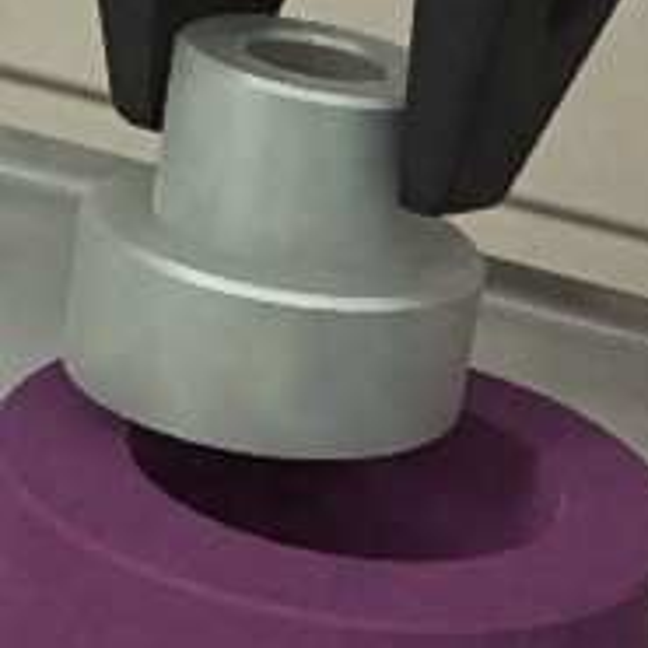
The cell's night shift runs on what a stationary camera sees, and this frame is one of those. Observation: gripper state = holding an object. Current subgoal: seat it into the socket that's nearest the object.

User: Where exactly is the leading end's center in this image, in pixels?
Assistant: [266, 376]
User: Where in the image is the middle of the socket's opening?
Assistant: [352, 462]
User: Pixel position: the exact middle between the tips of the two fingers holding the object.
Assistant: [309, 168]
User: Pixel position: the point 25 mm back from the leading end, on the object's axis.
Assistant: [316, 68]
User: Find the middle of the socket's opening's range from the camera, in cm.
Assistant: 19.9 cm
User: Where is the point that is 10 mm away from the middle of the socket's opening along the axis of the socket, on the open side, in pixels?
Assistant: [375, 341]
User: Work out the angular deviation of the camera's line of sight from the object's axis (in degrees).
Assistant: 67°
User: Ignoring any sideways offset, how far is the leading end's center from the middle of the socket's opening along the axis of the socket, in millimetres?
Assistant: 2.0 mm
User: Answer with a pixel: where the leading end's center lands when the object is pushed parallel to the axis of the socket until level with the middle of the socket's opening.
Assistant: [262, 400]
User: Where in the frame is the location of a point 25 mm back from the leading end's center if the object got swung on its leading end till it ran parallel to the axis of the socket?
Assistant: [319, 69]
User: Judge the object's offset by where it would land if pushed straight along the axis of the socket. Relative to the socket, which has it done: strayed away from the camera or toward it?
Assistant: away
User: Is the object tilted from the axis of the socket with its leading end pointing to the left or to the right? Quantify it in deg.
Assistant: Right, 1°
